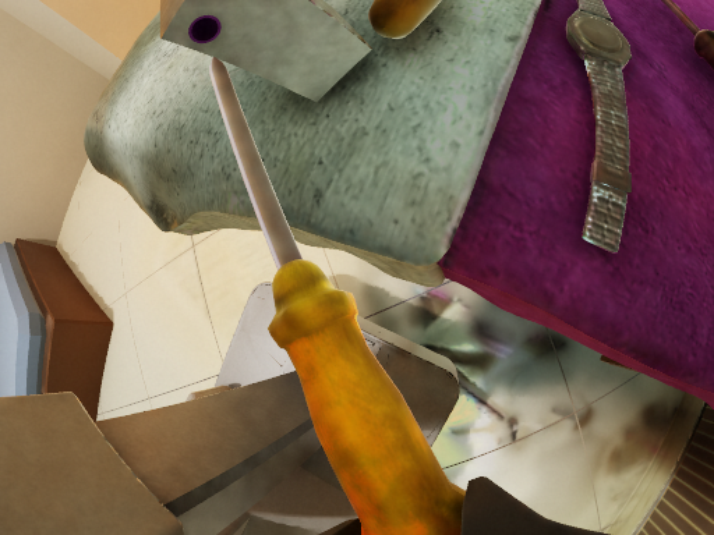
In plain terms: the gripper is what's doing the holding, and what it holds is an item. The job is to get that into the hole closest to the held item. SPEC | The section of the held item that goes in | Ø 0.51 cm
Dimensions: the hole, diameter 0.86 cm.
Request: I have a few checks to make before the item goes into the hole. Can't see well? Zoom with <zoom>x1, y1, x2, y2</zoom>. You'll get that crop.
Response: <zoom>130, 0, 270, 140</zoom>
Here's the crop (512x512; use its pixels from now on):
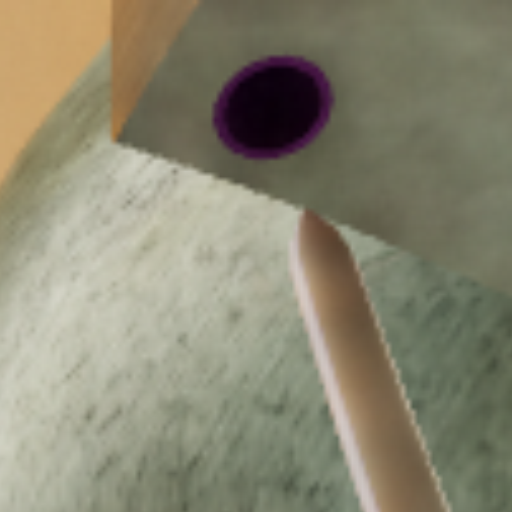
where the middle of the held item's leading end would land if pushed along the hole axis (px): (288,152)
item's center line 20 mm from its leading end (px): (349,351)
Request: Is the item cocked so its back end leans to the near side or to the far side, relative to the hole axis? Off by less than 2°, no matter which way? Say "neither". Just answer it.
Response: neither
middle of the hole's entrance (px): (273,108)
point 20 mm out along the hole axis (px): (302,213)
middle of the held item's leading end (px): (306,213)
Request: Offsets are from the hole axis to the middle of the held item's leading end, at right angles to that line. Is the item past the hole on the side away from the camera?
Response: Yes
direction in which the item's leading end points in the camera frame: [-0.42, -0.87, 0.23]
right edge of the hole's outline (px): (321,92)
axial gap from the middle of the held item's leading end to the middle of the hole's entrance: 11.9 mm
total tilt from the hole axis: 1.3°
